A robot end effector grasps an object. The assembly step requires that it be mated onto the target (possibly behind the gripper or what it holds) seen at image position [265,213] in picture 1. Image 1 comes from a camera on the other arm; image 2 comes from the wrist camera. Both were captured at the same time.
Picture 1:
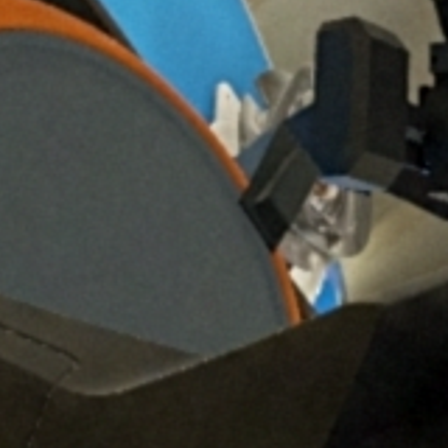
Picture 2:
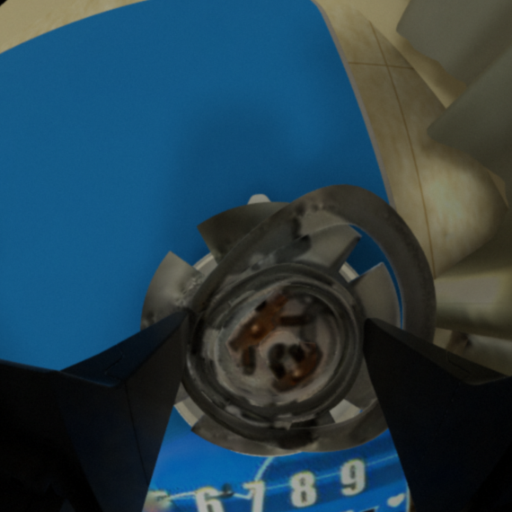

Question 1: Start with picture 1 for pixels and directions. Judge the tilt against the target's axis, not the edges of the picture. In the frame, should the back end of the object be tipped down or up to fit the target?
up
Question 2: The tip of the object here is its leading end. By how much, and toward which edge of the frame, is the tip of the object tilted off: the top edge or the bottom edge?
7° toward the top edge
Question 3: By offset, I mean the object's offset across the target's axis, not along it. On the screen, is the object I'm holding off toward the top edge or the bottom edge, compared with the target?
top
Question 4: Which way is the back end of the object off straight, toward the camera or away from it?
Toward the camera, by 3°.
